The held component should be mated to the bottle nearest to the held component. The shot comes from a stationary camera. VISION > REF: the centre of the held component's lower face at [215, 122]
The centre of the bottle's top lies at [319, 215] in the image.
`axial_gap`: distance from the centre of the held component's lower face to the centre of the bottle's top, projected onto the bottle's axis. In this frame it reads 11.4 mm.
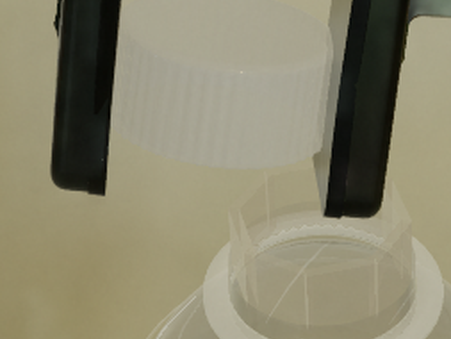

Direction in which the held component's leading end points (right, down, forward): [-0.10, 0.93, 0.37]
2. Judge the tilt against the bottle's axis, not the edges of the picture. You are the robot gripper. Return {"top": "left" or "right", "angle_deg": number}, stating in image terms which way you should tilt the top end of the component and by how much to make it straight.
{"top": "left", "angle_deg": 10}
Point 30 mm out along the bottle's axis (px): [312, 25]
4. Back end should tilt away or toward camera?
toward
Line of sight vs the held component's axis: 67 degrees
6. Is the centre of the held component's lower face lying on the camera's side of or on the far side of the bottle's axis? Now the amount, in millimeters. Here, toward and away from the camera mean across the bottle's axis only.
6.2 mm to the far side
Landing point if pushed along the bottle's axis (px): [220, 190]
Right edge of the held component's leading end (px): [327, 134]
